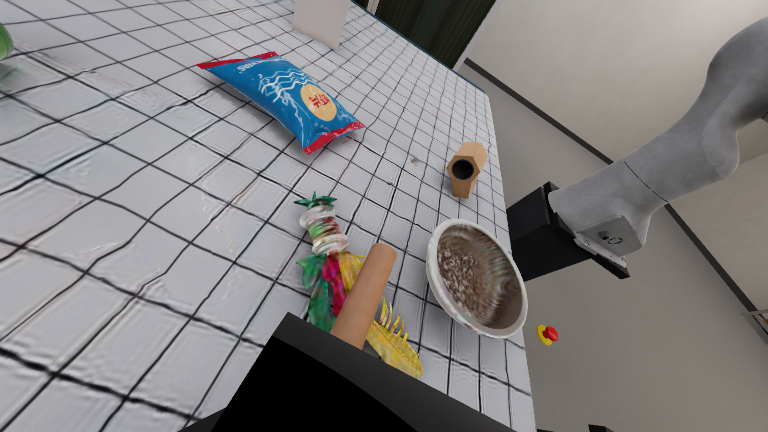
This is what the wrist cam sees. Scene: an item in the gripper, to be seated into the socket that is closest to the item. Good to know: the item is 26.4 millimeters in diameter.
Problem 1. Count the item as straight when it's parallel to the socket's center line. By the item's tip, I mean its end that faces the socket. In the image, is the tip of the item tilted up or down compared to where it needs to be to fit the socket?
up

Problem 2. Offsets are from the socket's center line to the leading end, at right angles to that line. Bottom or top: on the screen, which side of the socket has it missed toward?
top

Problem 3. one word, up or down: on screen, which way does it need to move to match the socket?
down

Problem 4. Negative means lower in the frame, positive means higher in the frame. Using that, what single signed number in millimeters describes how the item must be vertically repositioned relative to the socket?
-5.3 mm

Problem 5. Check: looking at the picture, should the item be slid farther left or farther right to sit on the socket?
Farther right

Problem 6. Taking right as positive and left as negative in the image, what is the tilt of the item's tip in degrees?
-9°
